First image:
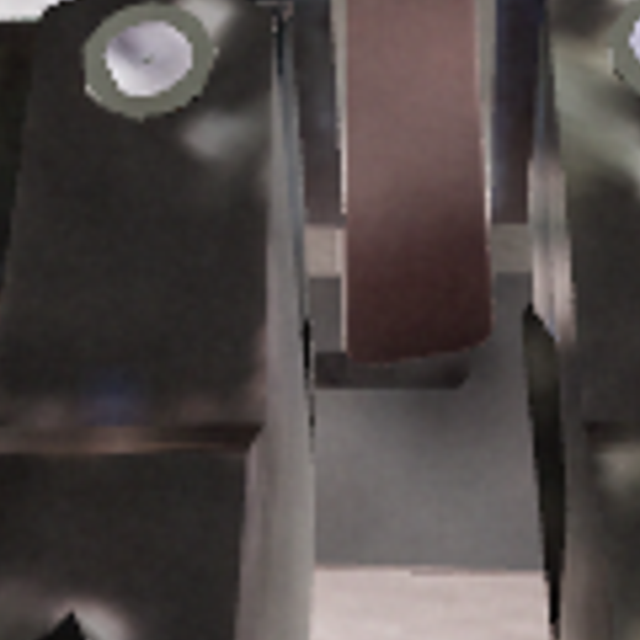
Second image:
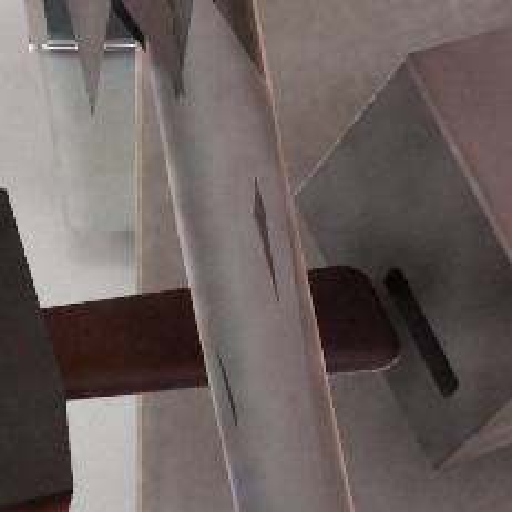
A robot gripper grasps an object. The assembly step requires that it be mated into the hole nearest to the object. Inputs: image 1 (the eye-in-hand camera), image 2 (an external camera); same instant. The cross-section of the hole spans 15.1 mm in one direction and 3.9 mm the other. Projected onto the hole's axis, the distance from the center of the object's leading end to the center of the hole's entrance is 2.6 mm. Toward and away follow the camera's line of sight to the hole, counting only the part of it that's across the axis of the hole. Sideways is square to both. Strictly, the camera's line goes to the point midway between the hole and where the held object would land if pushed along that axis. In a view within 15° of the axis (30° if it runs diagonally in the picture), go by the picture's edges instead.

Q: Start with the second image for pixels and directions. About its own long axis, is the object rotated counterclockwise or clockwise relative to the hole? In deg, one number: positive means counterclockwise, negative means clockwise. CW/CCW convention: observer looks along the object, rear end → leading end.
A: 16
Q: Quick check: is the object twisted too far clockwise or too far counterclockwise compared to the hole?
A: counterclockwise
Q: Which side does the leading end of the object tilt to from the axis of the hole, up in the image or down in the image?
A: Down
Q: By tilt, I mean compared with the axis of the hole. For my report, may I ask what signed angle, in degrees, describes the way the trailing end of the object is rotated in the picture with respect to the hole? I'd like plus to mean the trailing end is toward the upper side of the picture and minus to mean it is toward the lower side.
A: +10°
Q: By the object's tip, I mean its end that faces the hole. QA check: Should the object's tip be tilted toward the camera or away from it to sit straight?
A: The tip should be tilted 6° away from the camera.
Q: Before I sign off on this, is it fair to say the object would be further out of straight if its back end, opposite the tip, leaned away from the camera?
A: Yes
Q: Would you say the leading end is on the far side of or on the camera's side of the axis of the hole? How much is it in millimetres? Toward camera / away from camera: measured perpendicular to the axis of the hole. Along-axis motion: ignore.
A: Far side, 1.6 mm
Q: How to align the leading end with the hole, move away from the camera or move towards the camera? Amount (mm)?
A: Towards, 1.6 mm
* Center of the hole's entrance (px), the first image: [388, 368]
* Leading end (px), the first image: [418, 349]
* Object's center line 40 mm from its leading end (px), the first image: [408, 94]
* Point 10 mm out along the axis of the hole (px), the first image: [363, 319]
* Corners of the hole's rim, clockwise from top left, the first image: [313, 350], [470, 350], [466, 388], [308, 387]
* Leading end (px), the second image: [384, 314]
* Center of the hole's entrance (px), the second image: [421, 331]
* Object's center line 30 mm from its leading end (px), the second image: [123, 346]
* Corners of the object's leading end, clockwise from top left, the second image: [365, 261], [410, 350], [403, 367], [358, 278]
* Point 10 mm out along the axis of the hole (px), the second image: [345, 357]
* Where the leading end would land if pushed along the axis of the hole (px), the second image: [404, 307]
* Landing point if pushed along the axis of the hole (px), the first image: [424, 362]
